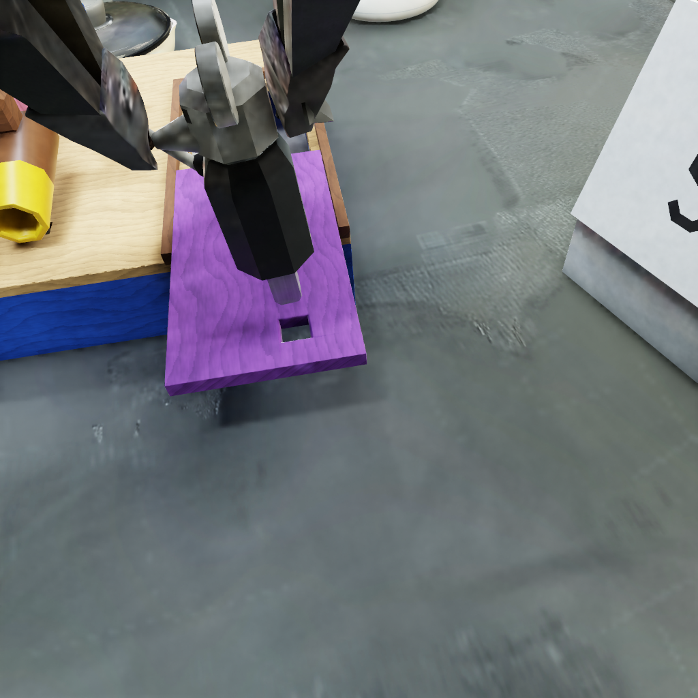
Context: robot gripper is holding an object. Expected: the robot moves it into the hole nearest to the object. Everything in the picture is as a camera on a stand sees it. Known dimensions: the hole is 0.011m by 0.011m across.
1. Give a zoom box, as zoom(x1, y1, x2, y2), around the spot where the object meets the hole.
zoom(200, 210, 370, 380)
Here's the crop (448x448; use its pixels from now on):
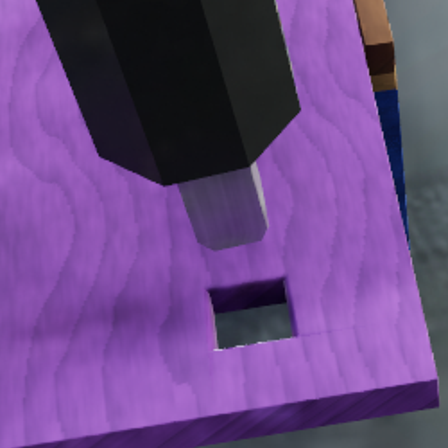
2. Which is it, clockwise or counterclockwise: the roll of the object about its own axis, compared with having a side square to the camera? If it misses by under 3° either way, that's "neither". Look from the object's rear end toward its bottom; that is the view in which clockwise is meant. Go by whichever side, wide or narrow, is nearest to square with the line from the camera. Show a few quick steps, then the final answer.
Across its bottom, its midline runs from [206, 234] to [263, 221]
Square to the camera, that would run from [207, 236] to [263, 219]
So it's rolled about 6° clockwise
So: Clockwise
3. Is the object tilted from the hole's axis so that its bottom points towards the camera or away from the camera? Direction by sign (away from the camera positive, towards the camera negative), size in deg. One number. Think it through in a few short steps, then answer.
Bottom at [235, 228]
30 mm back along its center line: [184, 71]
If it were straight, that would be at [201, 58]
The difference has a component of 8.1 px towards the camera
At about 5.12 px/mm, that's 8.1 / 5.12 = 1.6 mm
Its rear end leans asin(1.6 / 30) = 3° that way, so its bottom points away from the camera
So: 3
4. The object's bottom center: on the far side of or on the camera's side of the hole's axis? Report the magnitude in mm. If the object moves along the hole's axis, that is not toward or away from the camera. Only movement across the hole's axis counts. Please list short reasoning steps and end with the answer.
Bottom at [235, 228], hole at [249, 310]
Gap along the axis ≈ 12.2 mm
Pushed straight in, it lands at [247, 287]
Its miss has a component of 23.4 px away from the camera
Scale that way ≈ 5.08 px/mm
Offset = 23.4 / 5.08 = 4.6 mm
So: Far side, 4.6 mm
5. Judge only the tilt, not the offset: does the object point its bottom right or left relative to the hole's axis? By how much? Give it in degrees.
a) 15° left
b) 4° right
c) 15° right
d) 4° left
b
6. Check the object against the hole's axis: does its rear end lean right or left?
Left
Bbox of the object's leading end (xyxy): [203, 200, 267, 256]
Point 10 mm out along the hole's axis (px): [239, 262]
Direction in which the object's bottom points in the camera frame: [0.13, 0.58, 0.81]
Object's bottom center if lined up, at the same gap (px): [237, 251]
